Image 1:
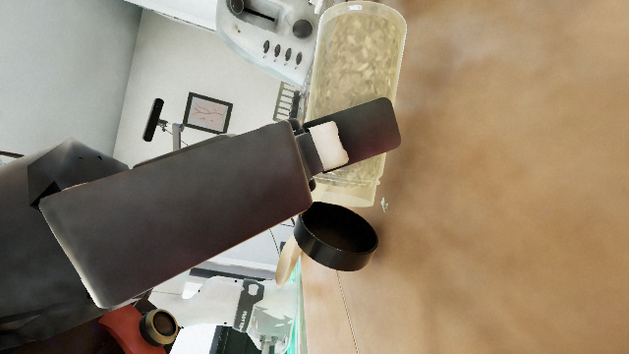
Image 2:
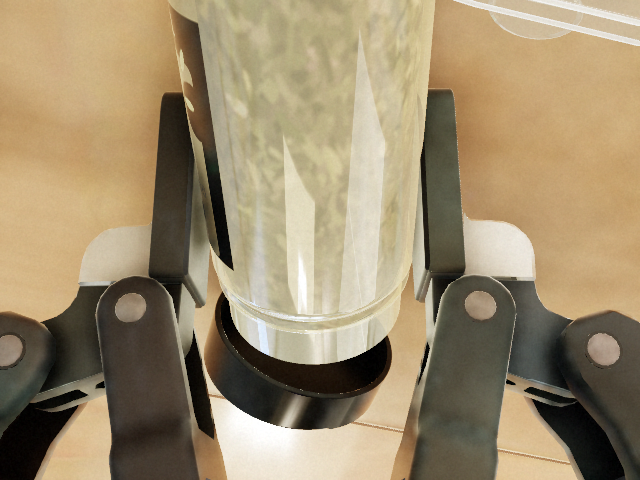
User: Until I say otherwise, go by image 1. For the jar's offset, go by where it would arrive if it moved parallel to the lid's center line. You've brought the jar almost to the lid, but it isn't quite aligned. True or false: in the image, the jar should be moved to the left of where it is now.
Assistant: False

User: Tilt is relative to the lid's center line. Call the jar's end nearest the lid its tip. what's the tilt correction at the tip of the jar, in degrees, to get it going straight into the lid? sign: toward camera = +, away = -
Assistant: -15°

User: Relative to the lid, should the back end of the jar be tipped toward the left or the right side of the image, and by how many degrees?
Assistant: Toward the right side, 14 degrees
